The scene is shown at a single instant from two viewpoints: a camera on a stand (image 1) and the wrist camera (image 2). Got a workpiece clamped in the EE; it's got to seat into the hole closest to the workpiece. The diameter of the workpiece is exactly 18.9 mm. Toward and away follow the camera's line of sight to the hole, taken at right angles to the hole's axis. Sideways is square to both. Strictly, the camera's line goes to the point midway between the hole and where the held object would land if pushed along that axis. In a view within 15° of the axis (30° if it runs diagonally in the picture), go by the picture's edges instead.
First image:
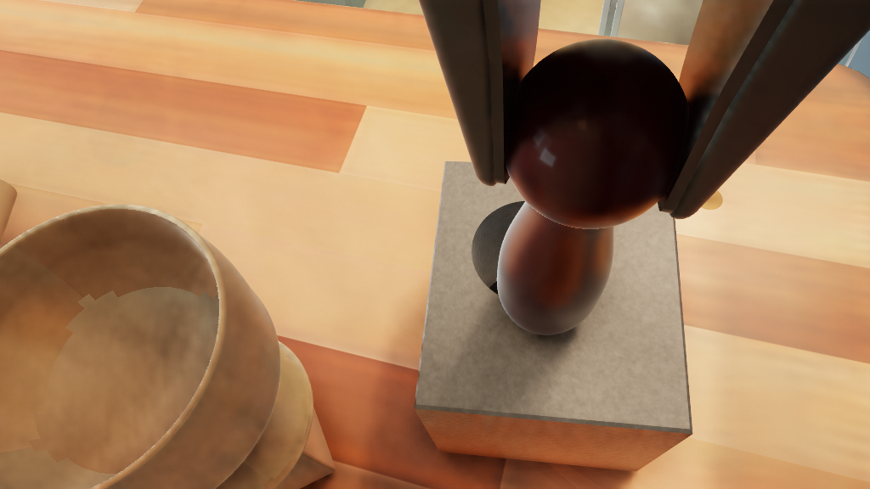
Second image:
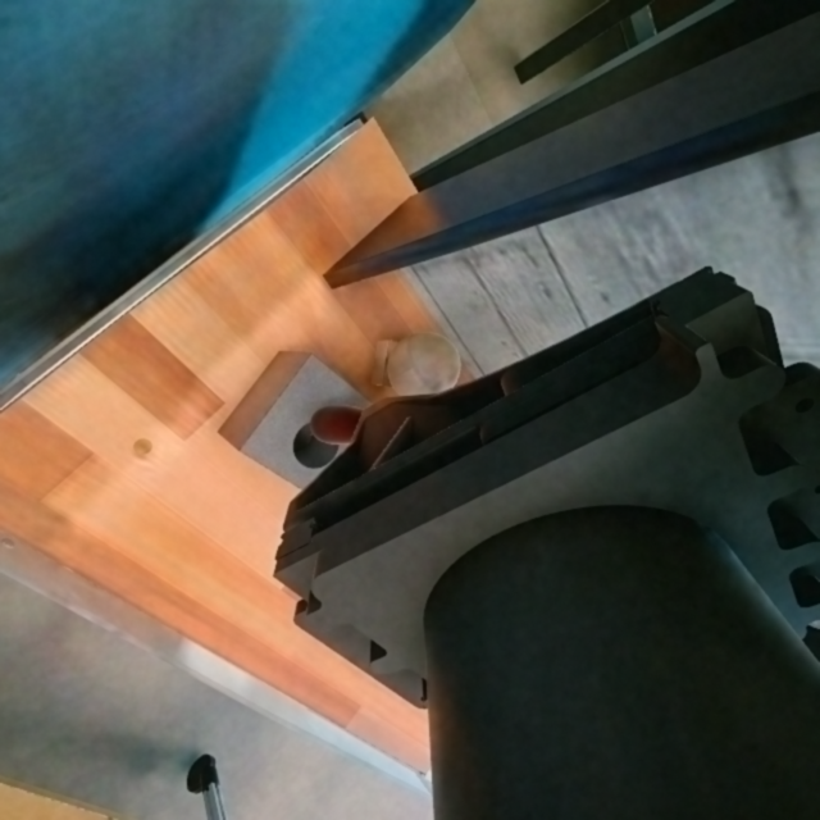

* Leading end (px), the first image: [544, 293]
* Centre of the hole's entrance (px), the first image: [529, 249]
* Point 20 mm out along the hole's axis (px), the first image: [533, 199]
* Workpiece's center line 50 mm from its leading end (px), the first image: [575, 192]
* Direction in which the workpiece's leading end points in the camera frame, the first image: [0.10, 0.32, 0.94]
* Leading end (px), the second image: [325, 424]
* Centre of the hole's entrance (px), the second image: [316, 444]
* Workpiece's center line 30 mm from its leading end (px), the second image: [355, 425]
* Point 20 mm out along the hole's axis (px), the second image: [332, 452]
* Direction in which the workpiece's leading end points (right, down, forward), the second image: [-0.60, 0.01, 0.80]
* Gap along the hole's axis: 1.6 mm
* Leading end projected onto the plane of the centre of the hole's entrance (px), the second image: [323, 423]
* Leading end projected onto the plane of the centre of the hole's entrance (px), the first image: [543, 296]
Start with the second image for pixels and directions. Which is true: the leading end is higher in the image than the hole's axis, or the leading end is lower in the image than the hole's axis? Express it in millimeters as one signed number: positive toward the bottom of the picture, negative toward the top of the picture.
-11.0
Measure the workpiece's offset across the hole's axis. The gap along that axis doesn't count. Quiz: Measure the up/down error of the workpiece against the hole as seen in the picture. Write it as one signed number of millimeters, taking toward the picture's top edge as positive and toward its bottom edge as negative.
+11.0 mm
